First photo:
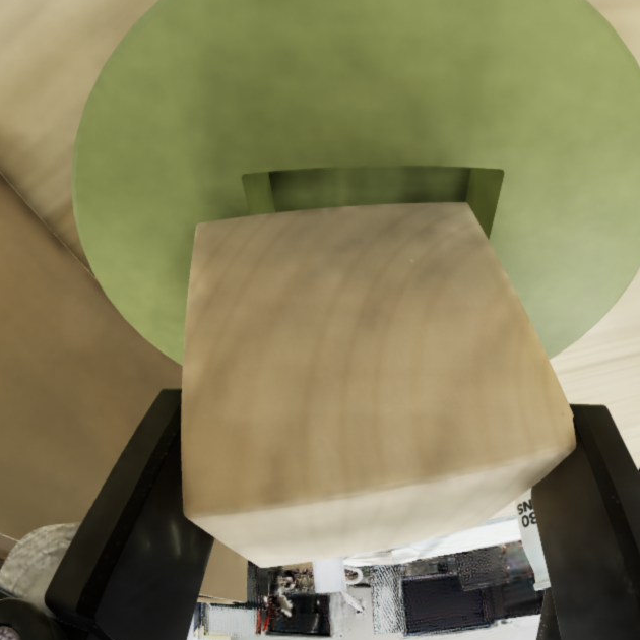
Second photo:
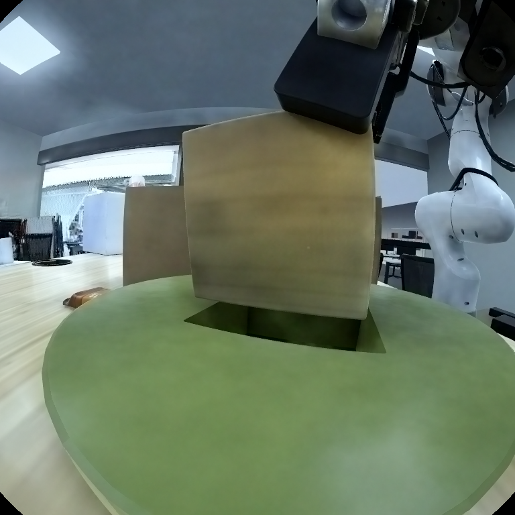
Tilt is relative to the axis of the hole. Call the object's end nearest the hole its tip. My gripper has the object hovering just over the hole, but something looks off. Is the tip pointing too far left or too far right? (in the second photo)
Too far right.
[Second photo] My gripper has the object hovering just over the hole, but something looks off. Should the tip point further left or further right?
Further left.
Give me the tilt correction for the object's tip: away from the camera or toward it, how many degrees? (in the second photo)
Toward the camera, 8.7°
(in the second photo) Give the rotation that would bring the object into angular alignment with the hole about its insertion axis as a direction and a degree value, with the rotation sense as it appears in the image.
anticlockwise 4.3 deg
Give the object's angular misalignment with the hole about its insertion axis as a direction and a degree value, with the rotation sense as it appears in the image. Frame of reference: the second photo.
clockwise 4.3 deg
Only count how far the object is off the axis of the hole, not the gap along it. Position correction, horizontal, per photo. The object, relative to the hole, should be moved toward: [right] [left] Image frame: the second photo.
Right
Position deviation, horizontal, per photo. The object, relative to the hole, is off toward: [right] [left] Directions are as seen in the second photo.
Left
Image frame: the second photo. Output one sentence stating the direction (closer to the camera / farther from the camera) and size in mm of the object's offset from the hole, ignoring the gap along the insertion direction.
The object is 9.3 mm farther from the camera.
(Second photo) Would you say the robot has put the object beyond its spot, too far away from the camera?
Yes
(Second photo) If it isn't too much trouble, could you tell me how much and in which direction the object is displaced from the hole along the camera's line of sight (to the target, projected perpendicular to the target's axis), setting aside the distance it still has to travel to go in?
9.3 mm away from the camera
